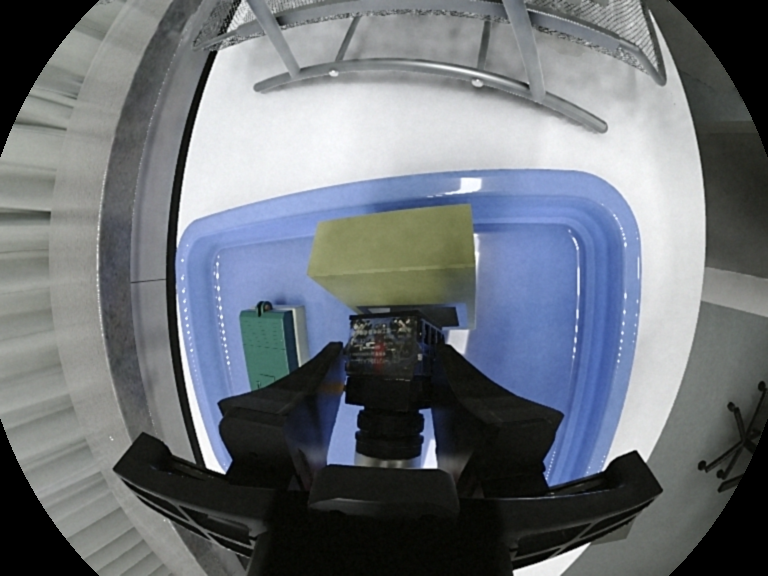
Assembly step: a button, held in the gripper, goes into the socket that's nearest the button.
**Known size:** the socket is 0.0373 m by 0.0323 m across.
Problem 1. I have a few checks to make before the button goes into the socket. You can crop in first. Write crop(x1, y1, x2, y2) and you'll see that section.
crop(260, 240, 510, 490)
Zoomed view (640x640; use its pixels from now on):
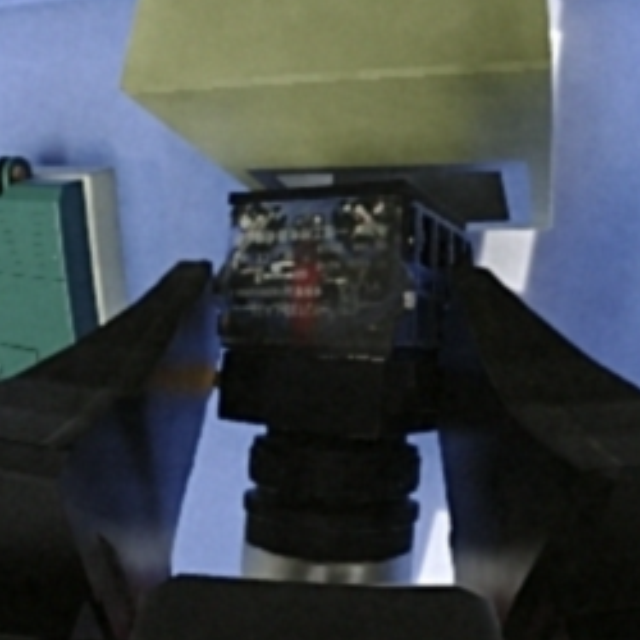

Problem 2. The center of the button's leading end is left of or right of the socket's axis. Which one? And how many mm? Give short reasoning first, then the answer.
Leading end at (352, 207), socket at (402, 201)
Gap along the axis ≈ 1.7 mm
Pushed straight in, it lands at (353, 198)
Its miss has a component of 49.8 px left
Scale that way ≈ 5.56 px/mm
Offset = 49.8 / 5.56 = 9.0 mm
Answer: 9.0 mm left

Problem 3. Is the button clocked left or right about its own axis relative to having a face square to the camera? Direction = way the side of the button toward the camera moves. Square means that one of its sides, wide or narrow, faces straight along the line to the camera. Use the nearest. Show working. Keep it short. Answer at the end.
Across its leading end, its midline runs from (274, 212) to (439, 201)
Square to the camera, that would run from (260, 201) to (444, 212)
So it's rolled about 28° left
Answer: Left

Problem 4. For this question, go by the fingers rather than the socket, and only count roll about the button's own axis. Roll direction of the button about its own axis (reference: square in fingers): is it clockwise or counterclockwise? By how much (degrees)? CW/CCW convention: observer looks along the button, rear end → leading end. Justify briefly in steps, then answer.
Across its leading end, its midline runs from (274, 212) to (439, 201)
Square in the fingers, that would run from (260, 201) to (444, 212)
So it's rolled about 28° counterclockwise
Answer: 28° counterclockwise

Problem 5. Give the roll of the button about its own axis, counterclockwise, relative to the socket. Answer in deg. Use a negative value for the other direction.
12

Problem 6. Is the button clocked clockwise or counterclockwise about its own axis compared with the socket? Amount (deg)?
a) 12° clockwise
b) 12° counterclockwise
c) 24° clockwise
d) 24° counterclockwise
b

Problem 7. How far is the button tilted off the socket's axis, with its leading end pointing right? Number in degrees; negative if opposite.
0

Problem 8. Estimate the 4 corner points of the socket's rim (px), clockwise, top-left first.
(274, 175), (500, 170), (510, 221), (329, 223)

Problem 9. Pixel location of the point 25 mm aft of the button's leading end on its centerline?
(343, 347)

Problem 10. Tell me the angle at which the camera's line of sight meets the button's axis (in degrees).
76

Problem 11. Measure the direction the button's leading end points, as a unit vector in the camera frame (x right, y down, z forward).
[0.07, -0.94, 0.35]

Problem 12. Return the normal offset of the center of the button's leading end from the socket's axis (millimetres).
9.0
